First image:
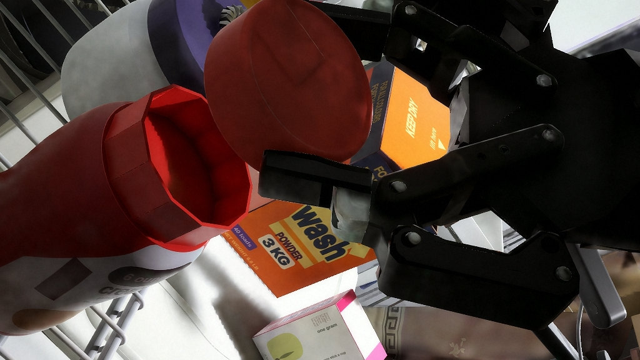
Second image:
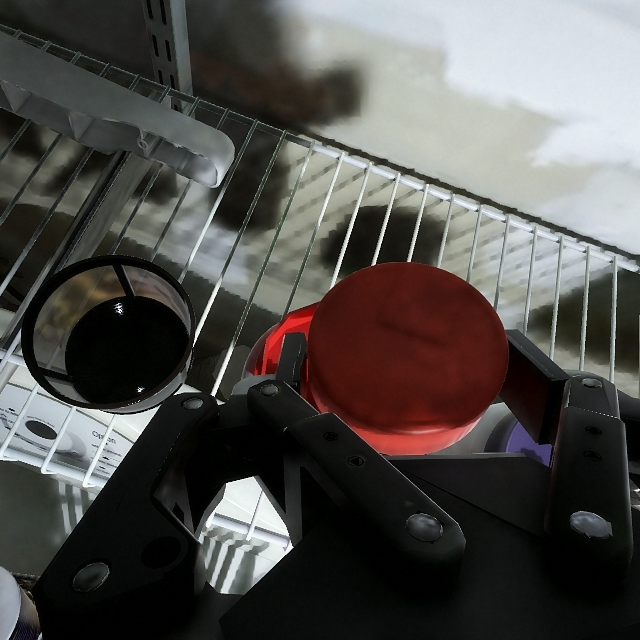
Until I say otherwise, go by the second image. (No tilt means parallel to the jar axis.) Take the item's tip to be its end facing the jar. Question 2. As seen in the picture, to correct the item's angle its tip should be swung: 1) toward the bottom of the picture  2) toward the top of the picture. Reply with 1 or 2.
2
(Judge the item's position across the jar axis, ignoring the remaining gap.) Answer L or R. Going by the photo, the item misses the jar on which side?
R
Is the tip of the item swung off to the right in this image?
Yes.
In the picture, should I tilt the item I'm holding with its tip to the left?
Yes
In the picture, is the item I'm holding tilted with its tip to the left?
No
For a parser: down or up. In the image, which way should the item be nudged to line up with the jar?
up
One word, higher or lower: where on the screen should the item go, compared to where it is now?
higher
